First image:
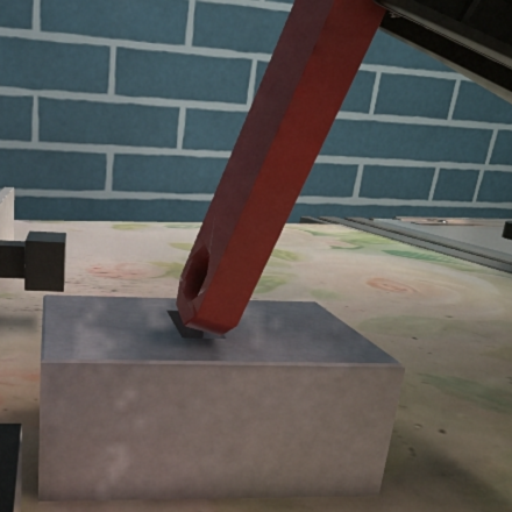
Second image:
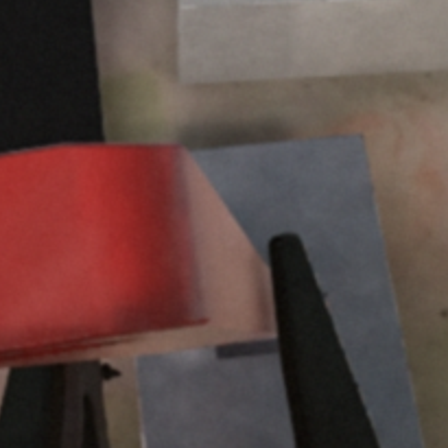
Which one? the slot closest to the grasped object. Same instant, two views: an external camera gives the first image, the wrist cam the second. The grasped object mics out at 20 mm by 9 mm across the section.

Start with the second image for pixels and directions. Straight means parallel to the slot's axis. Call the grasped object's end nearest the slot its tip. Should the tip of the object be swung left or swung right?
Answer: It should be swung left.
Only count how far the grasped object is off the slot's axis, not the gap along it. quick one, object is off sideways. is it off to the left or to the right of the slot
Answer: to the left
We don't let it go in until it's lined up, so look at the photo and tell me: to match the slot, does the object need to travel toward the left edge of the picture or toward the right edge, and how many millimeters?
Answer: Toward the right edge, 8.4 mm
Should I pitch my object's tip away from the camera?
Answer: No.
